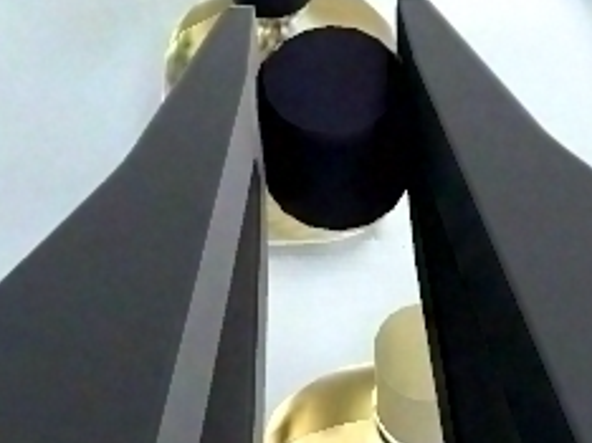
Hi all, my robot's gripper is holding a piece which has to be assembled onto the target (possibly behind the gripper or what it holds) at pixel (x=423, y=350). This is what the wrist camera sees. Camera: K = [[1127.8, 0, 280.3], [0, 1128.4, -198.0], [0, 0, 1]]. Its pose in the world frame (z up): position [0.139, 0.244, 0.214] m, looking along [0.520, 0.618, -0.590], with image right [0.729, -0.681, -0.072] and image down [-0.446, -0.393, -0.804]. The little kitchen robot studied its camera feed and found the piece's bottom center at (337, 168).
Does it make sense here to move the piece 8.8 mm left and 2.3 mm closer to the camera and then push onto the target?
Not yet. That move goes the wrong way. Shift the piece 8.8 mm right and 2.3 mm closer to the camera. Then guide it straight on.
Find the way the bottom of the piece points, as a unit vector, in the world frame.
[-0.01, 0.00, -1.00]
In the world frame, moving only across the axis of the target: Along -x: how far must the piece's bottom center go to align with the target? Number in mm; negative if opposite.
-4.5
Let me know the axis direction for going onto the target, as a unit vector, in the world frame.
[0.00, 0.00, -1.00]
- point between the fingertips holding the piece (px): (327, 46)
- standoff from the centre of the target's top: 31.6 mm
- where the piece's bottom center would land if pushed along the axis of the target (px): (348, 331)
